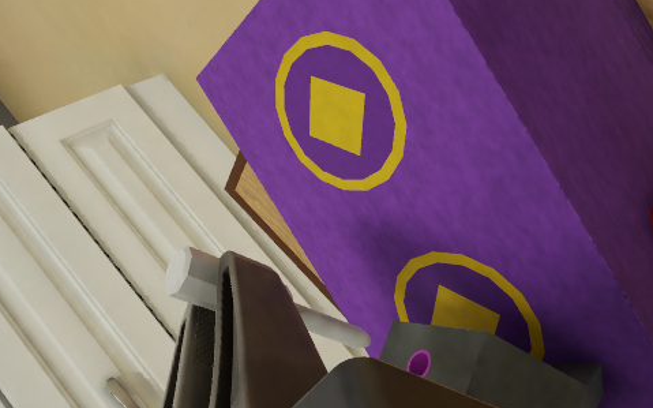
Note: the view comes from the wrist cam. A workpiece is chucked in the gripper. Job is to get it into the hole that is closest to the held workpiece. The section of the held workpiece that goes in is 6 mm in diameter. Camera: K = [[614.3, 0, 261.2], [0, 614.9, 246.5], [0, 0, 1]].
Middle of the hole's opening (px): (418, 365)
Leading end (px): (367, 341)
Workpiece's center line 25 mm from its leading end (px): (299, 316)
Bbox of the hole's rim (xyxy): [409, 352, 428, 377]
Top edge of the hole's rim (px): (424, 353)
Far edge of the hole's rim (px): (411, 361)
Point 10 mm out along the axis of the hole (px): (392, 352)
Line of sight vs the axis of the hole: 52.1 deg
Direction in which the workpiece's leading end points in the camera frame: [0.82, 0.35, 0.46]
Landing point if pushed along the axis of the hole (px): (403, 359)
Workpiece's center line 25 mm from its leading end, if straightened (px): (297, 306)
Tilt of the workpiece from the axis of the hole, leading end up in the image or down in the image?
Up
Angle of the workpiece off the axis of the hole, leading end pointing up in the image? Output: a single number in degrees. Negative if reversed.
4.6
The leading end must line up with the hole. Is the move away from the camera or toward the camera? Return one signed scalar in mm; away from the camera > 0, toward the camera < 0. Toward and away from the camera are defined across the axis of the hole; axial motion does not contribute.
-7
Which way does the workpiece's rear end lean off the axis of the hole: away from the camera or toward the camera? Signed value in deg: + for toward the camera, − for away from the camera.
6.7
